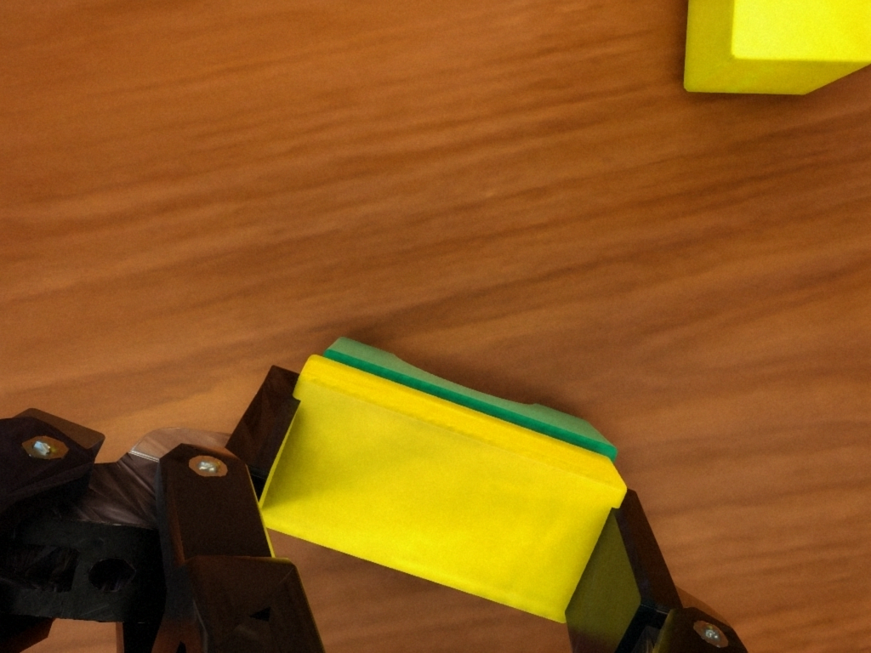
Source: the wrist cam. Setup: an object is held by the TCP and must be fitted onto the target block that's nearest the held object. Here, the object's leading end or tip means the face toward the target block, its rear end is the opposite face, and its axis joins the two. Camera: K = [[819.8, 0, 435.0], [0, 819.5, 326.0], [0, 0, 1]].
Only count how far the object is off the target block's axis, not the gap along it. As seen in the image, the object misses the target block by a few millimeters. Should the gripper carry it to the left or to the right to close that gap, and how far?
To the right, 2.4 mm

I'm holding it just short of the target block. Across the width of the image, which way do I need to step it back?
To the right.

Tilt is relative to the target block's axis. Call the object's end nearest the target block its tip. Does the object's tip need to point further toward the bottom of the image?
Yes

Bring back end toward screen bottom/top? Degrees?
Toward screen top, 8°

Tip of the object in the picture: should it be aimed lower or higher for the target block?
lower
